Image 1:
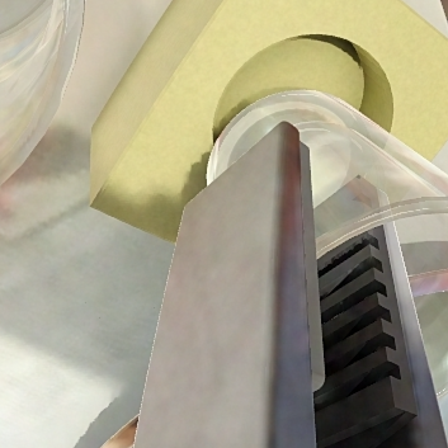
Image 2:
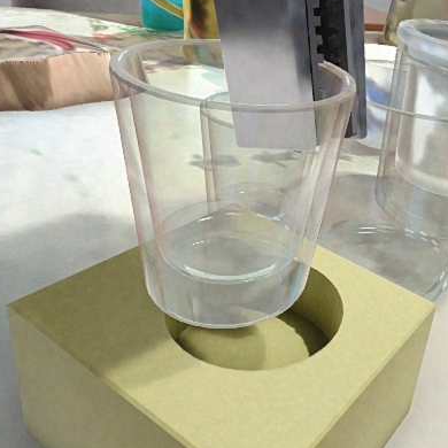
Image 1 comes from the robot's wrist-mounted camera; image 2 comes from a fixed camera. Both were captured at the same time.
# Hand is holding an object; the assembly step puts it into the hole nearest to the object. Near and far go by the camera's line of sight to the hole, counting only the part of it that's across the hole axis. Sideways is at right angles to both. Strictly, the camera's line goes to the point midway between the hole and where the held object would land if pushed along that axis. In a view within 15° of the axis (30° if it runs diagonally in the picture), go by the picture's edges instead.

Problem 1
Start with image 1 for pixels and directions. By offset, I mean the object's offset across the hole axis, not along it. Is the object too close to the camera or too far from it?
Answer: Too far

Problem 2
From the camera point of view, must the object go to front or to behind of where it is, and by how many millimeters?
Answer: To front, 4.3 mm

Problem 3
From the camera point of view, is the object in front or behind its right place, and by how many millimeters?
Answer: Behind, 4.3 mm

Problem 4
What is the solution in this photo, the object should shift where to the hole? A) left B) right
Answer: B

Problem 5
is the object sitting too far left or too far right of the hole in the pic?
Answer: too far left

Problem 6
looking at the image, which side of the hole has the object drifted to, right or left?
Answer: left
